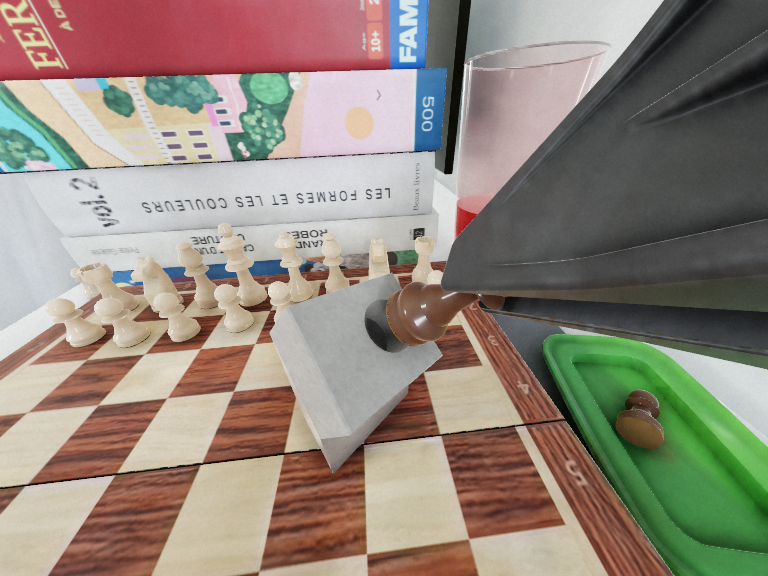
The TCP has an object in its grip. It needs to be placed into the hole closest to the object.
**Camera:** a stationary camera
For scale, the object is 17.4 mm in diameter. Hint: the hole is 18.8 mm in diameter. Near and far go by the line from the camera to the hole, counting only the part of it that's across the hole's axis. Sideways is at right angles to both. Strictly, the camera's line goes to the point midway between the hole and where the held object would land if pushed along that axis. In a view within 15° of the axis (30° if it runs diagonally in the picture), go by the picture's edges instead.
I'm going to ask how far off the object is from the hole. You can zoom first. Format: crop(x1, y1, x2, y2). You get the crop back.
crop(340, 260, 490, 410)
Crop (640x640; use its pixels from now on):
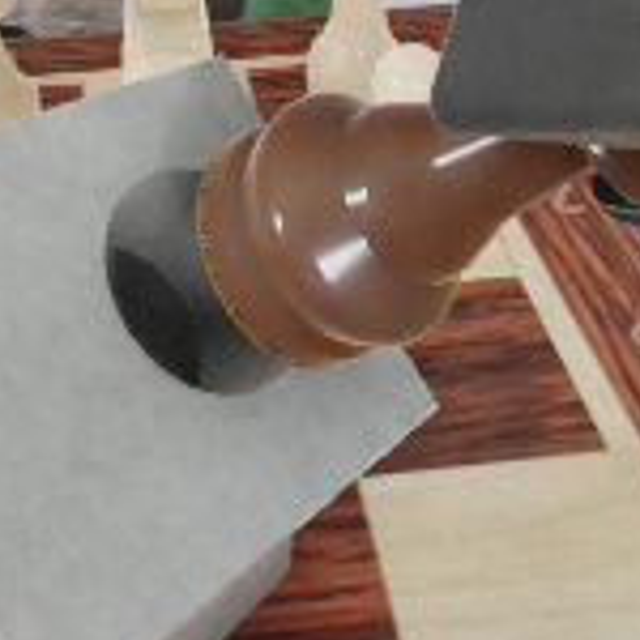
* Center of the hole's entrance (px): (210, 276)
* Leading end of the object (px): (292, 247)
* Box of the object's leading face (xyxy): [195, 134, 378, 370]
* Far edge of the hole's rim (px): (281, 230)
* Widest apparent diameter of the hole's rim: 244 px
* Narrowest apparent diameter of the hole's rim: 182 px
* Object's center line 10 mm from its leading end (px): (399, 196)
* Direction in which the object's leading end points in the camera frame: [-0.62, 0.40, 0.68]
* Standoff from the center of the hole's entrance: 11 mm
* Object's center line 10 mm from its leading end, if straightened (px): (387, 186)
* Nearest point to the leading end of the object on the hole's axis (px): (291, 222)
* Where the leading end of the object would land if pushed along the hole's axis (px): (209, 300)
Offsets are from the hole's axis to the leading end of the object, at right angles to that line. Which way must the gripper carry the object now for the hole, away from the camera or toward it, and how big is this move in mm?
Away from the camera, 1 mm.
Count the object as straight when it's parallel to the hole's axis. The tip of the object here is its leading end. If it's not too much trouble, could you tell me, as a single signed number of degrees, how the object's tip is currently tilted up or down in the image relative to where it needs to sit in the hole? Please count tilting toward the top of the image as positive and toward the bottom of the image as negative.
+6°
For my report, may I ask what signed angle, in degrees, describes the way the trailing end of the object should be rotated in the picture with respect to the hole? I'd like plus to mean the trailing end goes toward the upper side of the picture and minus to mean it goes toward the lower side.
+6°
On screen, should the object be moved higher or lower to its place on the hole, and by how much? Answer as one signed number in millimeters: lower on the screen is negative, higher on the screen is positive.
+1 mm
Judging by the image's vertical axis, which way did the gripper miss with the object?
Down
